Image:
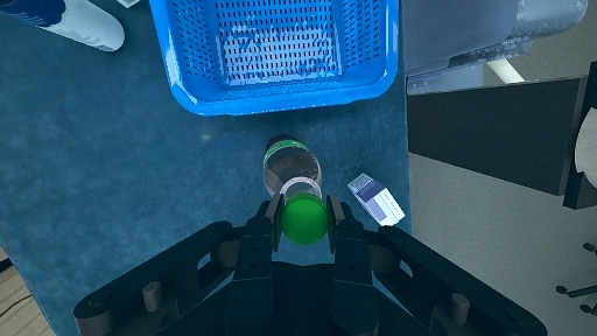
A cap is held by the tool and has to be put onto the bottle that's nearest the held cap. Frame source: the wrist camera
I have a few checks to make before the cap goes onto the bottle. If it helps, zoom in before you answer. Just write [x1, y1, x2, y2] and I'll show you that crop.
[240, 150, 360, 270]
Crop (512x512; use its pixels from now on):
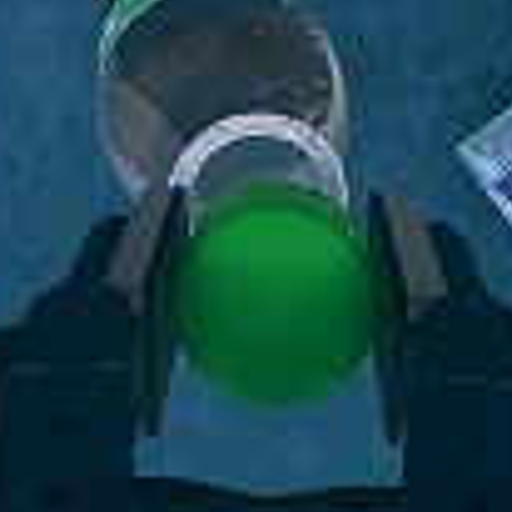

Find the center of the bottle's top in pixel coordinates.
(271, 240)

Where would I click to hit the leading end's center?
(276, 276)

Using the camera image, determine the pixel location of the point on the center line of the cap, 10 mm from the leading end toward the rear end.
(275, 294)

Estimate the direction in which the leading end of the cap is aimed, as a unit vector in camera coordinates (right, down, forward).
[0.04, -0.06, 1.00]

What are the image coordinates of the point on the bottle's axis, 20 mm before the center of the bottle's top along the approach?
(292, 297)

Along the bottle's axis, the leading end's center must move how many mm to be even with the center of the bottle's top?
7.0 mm

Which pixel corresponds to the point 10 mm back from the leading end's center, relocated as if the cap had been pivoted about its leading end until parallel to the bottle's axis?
(286, 306)

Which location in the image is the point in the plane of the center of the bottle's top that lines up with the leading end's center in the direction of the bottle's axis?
(269, 256)

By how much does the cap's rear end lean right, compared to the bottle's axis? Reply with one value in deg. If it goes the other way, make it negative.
-5.7

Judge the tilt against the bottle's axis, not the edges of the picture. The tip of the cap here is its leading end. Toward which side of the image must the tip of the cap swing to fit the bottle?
Left

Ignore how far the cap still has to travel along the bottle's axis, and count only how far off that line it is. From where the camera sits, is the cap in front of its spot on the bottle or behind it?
behind

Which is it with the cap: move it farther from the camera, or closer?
Move it closer to the camera, 2.7 mm.

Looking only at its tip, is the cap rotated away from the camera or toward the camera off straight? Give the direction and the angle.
Away from the camera, 13.6°
